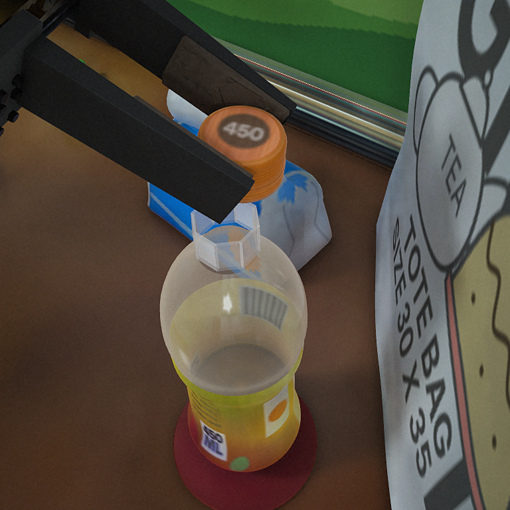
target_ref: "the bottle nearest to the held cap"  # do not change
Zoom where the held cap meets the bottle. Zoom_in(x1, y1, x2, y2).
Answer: zoom_in(150, 90, 330, 270)
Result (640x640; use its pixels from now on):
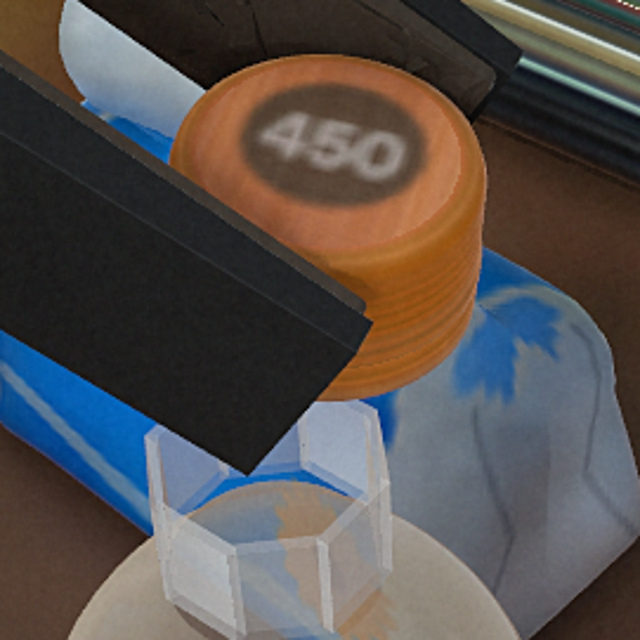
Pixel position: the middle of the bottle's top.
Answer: (265, 458)
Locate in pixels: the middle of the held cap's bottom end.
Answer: (321, 287)
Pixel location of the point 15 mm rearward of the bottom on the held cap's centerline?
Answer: (327, 180)
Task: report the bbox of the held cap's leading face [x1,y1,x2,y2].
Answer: [168, 179, 474, 404]
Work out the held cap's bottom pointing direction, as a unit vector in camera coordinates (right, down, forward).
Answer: [-0.06, 0.57, 0.82]
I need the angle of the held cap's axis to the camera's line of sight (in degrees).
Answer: 43°
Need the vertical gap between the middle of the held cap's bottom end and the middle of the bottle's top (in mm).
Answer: 11 mm
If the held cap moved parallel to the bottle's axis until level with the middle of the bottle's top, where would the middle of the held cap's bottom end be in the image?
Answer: (326, 363)
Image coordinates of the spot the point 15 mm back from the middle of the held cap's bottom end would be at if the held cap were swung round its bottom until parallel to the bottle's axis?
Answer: (315, 175)
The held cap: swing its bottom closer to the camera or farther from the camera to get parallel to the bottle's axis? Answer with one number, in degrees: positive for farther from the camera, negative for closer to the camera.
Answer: -3
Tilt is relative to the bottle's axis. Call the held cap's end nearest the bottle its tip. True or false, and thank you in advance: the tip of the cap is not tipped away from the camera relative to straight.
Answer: False
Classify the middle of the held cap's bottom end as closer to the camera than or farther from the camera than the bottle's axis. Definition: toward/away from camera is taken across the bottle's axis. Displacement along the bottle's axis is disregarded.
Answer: farther
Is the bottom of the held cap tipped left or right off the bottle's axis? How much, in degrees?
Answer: left, 5°
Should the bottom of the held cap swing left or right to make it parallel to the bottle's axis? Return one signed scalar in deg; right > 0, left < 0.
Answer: 5
